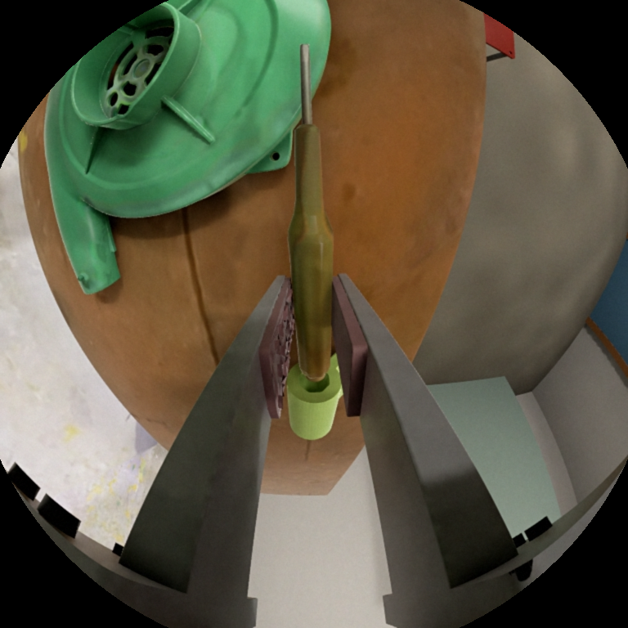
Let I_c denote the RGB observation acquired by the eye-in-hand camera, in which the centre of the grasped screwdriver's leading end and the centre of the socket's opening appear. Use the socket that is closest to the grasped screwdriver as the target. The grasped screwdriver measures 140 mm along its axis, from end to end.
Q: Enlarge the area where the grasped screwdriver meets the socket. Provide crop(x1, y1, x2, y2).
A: crop(250, 250, 400, 400)
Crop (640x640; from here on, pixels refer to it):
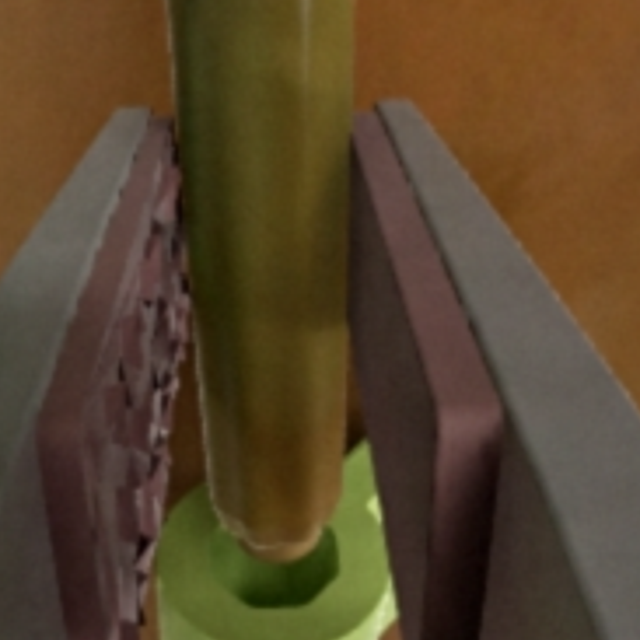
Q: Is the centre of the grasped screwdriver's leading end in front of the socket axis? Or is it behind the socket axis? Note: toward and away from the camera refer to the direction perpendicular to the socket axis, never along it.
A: in front
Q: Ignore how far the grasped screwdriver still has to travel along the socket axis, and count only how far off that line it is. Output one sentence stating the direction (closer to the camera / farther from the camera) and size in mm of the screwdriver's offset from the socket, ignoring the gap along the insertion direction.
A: The screwdriver is 3.7 mm closer to the camera.
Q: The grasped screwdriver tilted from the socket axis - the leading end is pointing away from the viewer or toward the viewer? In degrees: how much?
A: 6° toward
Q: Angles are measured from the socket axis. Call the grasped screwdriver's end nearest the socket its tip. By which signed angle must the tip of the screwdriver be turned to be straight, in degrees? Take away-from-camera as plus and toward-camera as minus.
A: +6°
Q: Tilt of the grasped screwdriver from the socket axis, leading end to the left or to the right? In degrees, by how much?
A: 4° right
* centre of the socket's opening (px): [274, 554]
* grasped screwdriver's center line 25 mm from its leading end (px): [271, 370]
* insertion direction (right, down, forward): [-0.04, 0.78, 0.62]
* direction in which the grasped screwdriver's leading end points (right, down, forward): [0.03, 0.84, 0.54]
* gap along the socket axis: 8.1 mm
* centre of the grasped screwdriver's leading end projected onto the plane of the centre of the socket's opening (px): [274, 578]
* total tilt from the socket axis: 7°
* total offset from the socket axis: 3.7 mm
